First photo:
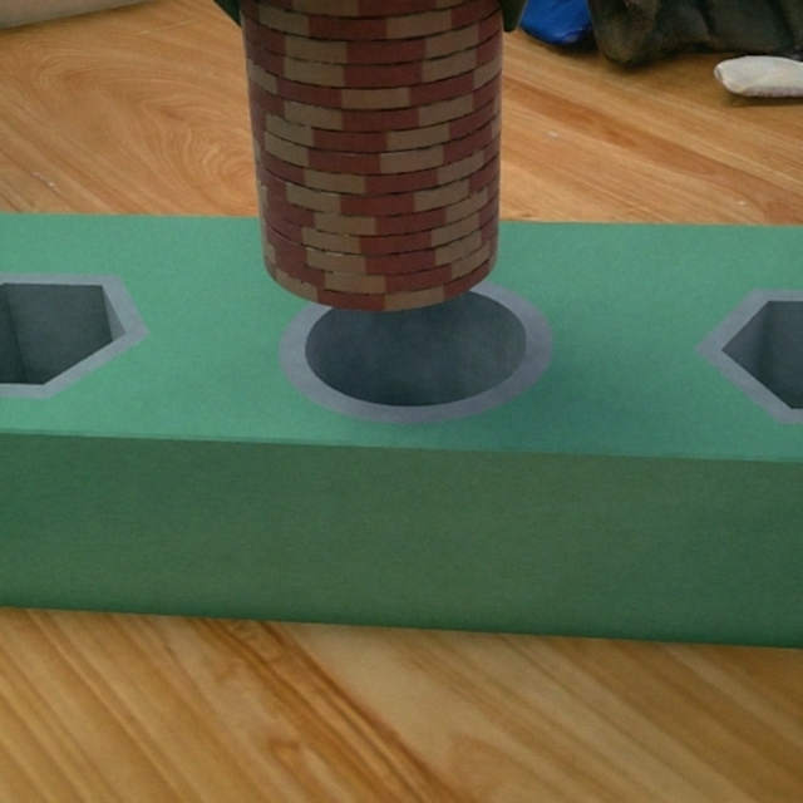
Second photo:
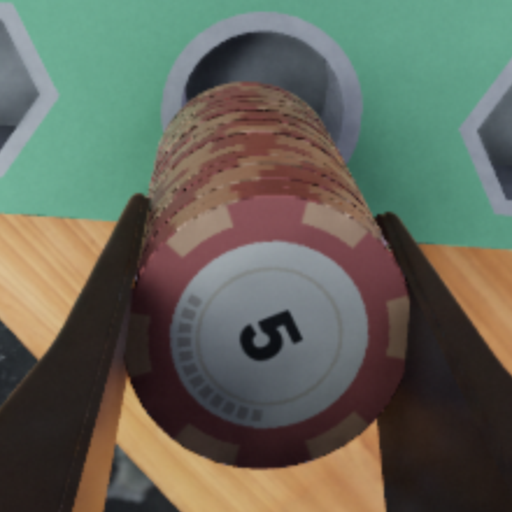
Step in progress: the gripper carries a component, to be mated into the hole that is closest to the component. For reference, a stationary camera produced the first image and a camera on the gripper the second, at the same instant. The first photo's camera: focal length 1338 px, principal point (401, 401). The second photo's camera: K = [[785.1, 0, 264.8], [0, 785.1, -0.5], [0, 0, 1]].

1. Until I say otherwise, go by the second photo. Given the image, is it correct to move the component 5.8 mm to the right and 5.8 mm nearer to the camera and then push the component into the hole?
Yes. It's already straight, so go ahead.
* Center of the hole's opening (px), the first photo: (415, 341)
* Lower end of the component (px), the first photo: (381, 251)
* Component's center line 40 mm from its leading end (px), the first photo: (372, 15)
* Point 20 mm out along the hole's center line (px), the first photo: (411, 243)
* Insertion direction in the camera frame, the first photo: [0.04, 0.82, 0.58]
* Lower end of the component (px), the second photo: (245, 169)
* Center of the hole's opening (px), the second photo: (262, 112)
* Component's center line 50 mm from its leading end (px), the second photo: (261, 278)
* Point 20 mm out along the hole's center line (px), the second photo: (267, 137)
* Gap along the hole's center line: 22.2 mm
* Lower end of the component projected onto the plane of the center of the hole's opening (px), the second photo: (242, 138)
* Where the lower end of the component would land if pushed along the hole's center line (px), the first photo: (387, 362)
